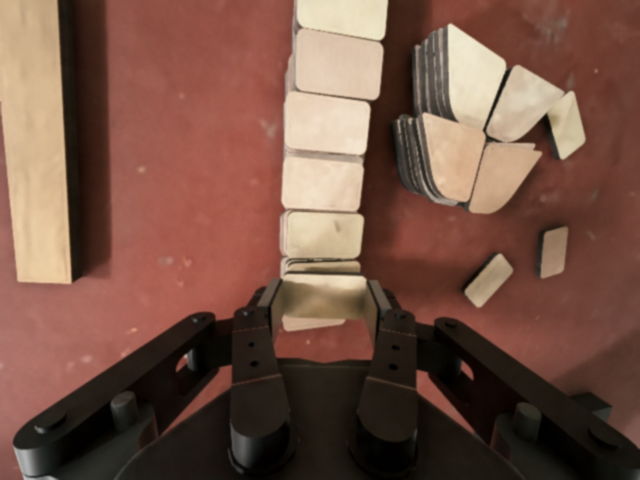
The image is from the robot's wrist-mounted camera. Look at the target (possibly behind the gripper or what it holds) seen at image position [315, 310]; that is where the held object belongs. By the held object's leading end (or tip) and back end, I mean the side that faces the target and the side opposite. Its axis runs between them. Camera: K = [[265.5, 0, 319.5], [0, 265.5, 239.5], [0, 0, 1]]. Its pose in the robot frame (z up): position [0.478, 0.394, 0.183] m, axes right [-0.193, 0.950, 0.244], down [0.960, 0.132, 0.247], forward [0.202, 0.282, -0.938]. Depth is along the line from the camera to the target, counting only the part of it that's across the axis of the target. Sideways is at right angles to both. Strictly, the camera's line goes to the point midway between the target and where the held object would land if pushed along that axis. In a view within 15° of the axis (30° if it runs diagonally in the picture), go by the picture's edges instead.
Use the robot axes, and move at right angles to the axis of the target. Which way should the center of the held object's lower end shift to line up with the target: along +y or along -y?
+y
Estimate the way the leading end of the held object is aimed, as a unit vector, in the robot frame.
[-0.12, 0.24, -0.96]
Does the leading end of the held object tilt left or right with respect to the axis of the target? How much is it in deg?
Right, 16°
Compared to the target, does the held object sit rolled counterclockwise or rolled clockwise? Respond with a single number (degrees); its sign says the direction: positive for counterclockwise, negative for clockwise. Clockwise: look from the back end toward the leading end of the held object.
0
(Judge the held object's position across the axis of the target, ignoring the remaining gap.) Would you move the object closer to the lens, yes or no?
No
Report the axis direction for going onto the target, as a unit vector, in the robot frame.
[0.00, 0.00, -1.00]
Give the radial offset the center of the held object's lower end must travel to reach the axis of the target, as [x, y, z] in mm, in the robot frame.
[29.8, 8.9, 0.0]
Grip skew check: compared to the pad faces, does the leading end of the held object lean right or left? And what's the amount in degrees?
Unclear from this view: probably between 9° left and 20° right. I'd look again from closer, or from another side.
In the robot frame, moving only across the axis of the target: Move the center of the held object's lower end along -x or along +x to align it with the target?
+x
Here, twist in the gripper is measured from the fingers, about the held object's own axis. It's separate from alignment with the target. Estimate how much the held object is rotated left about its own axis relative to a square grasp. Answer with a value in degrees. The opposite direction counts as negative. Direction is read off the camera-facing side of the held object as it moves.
-1
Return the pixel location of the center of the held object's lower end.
(324, 293)
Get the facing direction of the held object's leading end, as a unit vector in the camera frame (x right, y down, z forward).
[0.02, -0.33, 0.95]
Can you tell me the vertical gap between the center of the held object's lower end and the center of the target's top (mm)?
34 mm
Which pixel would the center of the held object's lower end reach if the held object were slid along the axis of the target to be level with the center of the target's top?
(311, 272)
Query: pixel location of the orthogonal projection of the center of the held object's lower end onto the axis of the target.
(328, 338)
